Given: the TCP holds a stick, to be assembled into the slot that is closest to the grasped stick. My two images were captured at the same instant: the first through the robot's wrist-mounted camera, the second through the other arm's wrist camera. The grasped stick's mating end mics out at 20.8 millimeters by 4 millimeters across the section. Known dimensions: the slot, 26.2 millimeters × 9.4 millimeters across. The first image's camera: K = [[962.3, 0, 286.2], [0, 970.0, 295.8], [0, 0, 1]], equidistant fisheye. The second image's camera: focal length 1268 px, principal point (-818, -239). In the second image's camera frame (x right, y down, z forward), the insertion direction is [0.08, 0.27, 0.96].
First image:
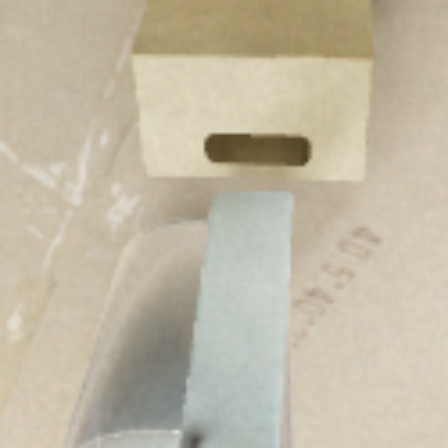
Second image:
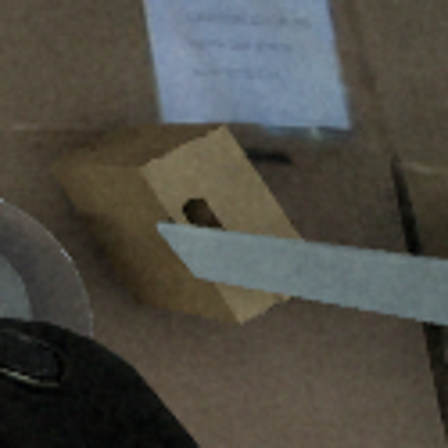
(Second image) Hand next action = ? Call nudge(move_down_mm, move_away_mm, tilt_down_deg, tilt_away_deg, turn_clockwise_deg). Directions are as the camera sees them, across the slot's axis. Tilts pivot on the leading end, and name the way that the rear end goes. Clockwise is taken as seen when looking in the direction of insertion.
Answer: nudge(-5.9, 12.4, 0, 1, 6)
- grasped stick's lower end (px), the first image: (252, 196)
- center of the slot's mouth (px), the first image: (257, 149)
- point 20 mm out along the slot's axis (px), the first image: (251, 203)
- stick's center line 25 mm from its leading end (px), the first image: (244, 268)
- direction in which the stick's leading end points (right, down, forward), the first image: [0.05, -0.74, 0.68]
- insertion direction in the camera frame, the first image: [0.04, -0.72, 0.69]
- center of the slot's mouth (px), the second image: (213, 236)
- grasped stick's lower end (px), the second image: (179, 249)
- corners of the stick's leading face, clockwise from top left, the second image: (154, 225), (163, 219), (205, 273), (196, 280)
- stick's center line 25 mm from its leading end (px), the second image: (229, 257)
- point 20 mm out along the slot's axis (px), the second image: (255, 241)
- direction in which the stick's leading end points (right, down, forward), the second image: [0.10, 0.27, 0.96]
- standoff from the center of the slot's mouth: 1.5 mm
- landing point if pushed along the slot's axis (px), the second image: (176, 249)
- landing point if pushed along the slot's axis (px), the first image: (252, 192)
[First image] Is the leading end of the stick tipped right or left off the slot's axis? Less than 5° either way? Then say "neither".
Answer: neither
